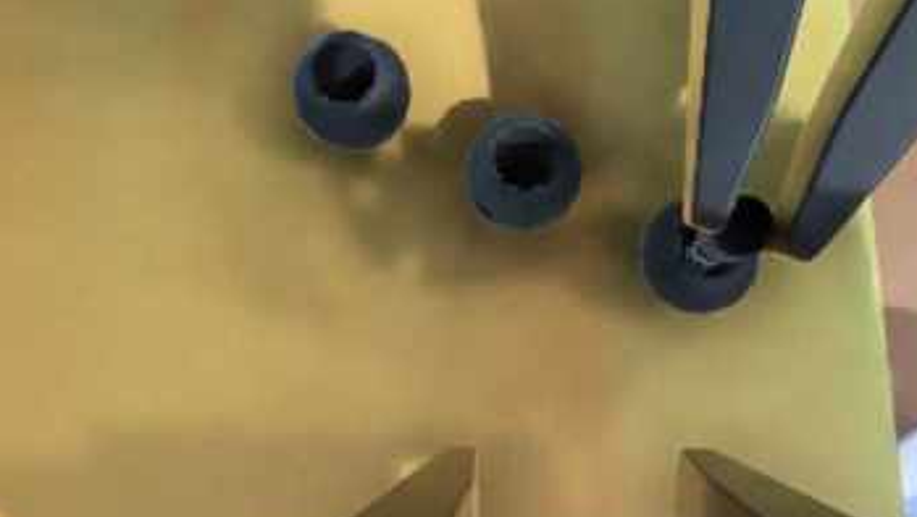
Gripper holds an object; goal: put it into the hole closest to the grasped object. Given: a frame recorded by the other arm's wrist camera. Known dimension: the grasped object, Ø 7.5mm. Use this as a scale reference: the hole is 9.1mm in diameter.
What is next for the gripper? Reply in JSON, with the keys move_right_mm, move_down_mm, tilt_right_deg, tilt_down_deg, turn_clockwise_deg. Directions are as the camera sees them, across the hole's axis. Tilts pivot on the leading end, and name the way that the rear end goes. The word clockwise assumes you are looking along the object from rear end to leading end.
{"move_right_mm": -0.3, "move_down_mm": 0.3, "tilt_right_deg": 7, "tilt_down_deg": -8, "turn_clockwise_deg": 0}
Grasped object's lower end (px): (725, 234)
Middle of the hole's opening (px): (712, 244)
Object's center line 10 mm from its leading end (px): (738, 227)
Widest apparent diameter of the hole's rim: 64 px
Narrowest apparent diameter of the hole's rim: 62 px
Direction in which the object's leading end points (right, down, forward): [0.11, -0.05, 0.99]
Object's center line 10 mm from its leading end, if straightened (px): (749, 216)
